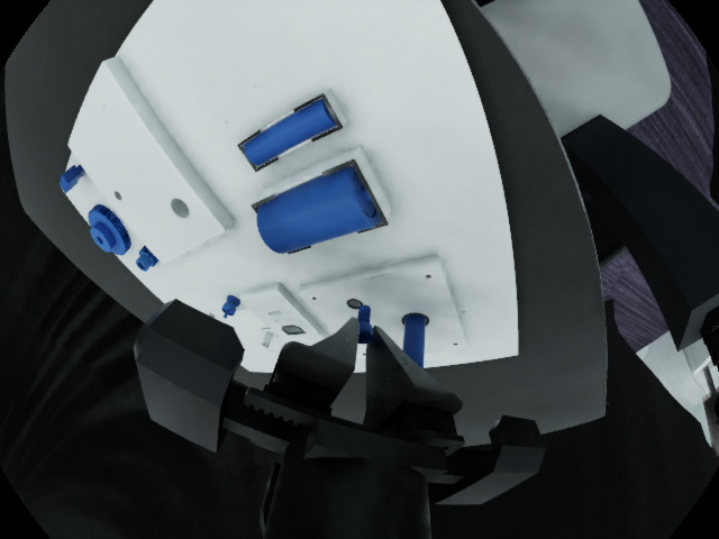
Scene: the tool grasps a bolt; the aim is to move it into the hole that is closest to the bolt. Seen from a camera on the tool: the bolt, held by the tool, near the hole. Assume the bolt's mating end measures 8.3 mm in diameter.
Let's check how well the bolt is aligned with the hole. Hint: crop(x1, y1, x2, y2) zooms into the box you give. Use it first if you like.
crop(310, 240, 430, 360)
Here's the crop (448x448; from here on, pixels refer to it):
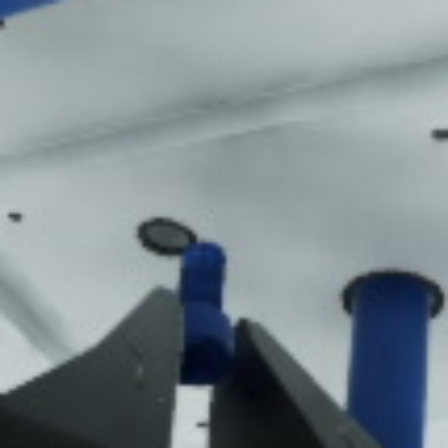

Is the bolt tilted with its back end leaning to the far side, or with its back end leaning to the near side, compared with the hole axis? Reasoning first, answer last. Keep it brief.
If it were straight, the bolt would be seen about 55° from end-on
It's seen about 38° from end-on
Its back end leans 55 - 38 = 17° to the near side, so its leading end points to the far side
=> Near side

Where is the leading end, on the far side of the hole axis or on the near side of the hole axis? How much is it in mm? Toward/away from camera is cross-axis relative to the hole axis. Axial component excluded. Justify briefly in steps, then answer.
Leading end at [204, 257], hole at [167, 238]
Gap along the axis ≈ 11.0 mm
Pushed straight in, it lands at [213, 212]
Its miss has a component of 35.0 px to the near side
Scale that way ≈ 3.01 px/mm
Offset = 35.0 / 3.01 = 11.6 mm
=> 11.6 mm to the near side

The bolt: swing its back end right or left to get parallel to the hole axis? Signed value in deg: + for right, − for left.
-3
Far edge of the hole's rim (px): [164, 250]
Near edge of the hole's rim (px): [169, 225]
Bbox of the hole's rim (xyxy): [145, 225, 188, 251]
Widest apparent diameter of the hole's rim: 43 px
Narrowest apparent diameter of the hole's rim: 25 px
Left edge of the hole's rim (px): [145, 233]
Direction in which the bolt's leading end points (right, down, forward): [0.08, -0.49, 0.87]
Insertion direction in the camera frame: [0.17, -0.71, 0.68]
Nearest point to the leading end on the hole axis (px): [156, 282]
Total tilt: 17°
